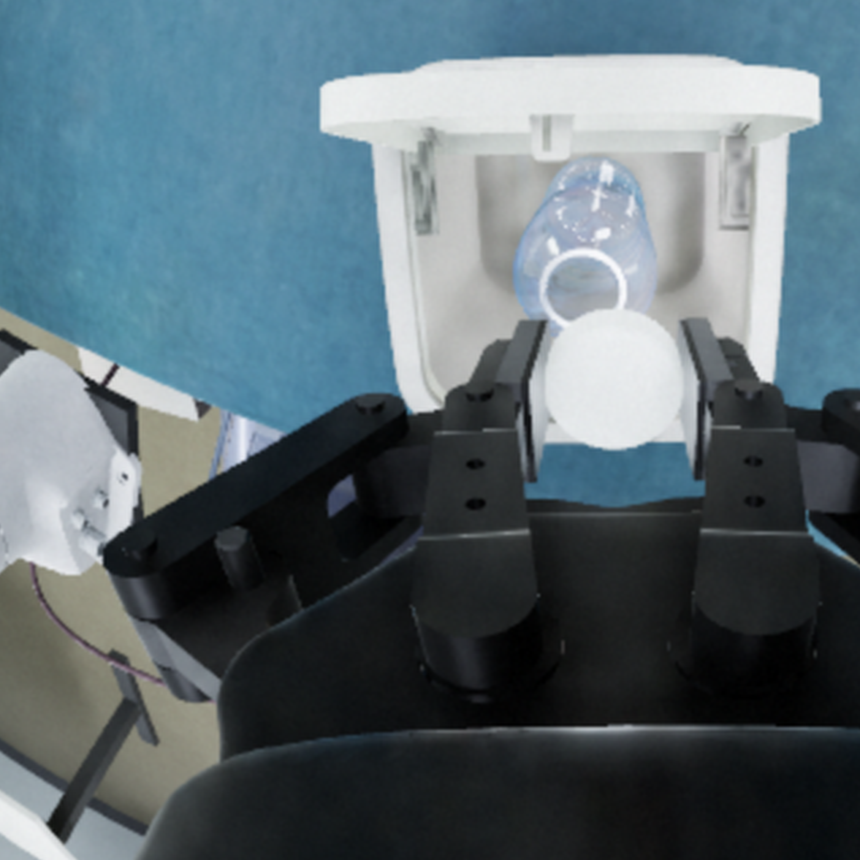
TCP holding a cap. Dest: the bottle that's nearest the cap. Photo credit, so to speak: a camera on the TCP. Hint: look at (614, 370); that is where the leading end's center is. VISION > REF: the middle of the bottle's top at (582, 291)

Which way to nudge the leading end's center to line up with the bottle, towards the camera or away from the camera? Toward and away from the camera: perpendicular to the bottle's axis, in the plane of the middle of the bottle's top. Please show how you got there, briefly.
Leading end at (614, 370), bottle at (582, 291)
Gap along the axis ≈ 75.1 mm
Pushed straight on, it lands at (612, 273)
Its miss has a component of 19.3 px towards the camera
Scale that way ≈ 2.78 px/mm
Offset = 19.3 / 2.78 = 6.9 mm
Answer: away
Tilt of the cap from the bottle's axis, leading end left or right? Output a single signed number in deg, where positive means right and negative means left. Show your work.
Leading end at (614, 370)
10 mm back along its center line: (614, 390)
If it were straight, that would be at (614, 390)
The difference has a component of 0.1 px left
At about 4.54 px/mm, that's 0.1 / 4.54 = 0.0 mm
Its tail end leans asin(0.0 / 10) = 0° that way
Answer: 0
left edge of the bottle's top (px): (537, 288)
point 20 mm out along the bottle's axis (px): (580, 312)
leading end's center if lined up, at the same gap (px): (571, 394)
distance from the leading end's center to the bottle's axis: 12.0 mm
